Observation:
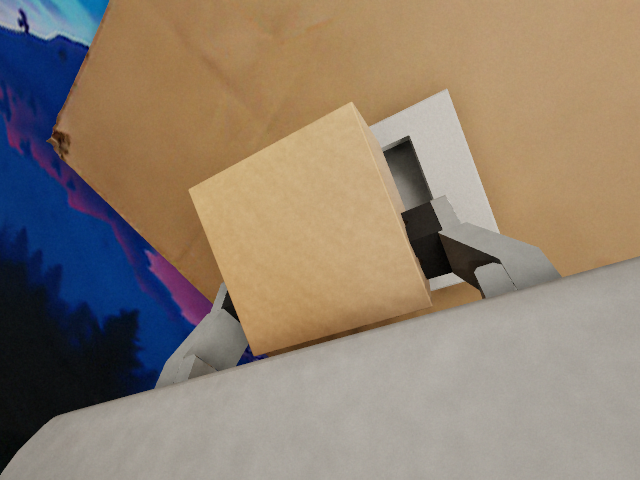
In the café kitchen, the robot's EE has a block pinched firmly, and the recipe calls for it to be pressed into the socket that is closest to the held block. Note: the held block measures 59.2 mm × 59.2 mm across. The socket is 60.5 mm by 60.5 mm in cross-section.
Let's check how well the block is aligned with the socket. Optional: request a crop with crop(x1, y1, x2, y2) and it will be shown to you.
crop(230, 0, 610, 380)
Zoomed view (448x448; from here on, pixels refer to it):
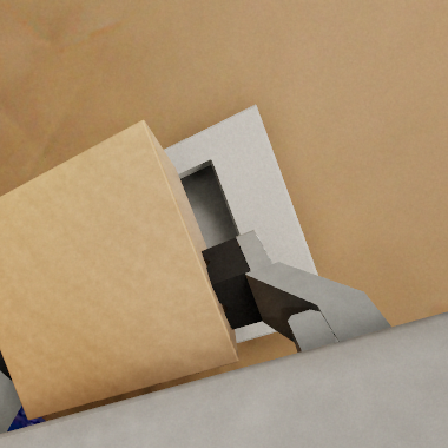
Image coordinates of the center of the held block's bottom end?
[133, 267]
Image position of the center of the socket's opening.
[168, 256]
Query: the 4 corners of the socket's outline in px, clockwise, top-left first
[81, 219], [211, 158], [264, 297], [131, 339]
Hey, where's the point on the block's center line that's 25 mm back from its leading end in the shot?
[116, 273]
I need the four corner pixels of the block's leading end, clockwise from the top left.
[46, 228], [175, 167], [232, 311], [96, 355]
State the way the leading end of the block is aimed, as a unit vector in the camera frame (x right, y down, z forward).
[0.30, -0.12, 0.95]
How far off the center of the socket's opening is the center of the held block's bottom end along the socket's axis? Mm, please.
Unclear from nearly end-on: probably 2 to 19 mm. A side view would help.
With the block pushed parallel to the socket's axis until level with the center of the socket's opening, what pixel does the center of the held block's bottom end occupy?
[140, 262]
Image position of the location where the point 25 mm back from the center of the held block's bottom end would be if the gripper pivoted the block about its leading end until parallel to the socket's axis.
[119, 279]
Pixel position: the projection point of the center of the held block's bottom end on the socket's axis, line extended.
[164, 261]
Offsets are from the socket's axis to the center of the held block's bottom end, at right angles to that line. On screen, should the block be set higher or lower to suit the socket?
higher
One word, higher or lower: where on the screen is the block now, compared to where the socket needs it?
lower
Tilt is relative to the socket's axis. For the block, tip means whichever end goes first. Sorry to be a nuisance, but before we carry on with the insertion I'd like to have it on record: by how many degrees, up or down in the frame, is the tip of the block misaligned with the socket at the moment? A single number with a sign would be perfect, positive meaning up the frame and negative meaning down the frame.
-5°
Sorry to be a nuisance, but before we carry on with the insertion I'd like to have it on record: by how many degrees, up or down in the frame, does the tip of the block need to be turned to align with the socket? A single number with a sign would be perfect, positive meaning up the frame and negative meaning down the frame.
+5°
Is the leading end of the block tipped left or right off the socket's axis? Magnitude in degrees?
2° right
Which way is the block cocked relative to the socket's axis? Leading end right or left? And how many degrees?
2° right
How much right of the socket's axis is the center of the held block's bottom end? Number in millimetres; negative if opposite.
-12.4
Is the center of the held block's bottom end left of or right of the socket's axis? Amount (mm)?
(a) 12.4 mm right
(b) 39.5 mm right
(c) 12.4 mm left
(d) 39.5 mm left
c
